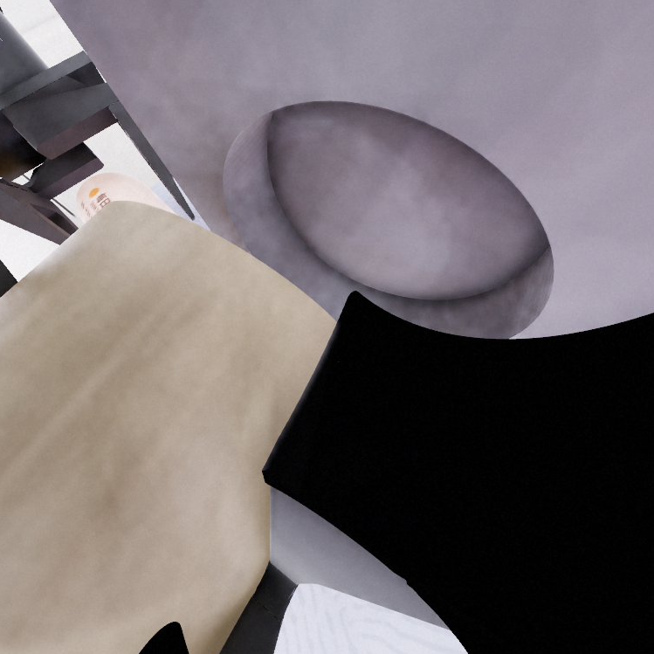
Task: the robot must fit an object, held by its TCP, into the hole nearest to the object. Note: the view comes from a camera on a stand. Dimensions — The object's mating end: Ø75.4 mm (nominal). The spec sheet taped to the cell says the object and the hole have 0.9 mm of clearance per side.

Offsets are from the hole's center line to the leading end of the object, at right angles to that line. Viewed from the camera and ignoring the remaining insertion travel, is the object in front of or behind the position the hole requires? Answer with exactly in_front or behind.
behind
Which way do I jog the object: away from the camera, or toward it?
toward
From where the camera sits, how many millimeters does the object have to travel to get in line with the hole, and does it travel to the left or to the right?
21.8 mm, to the right
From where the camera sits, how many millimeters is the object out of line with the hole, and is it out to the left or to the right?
21.8 mm, to the left
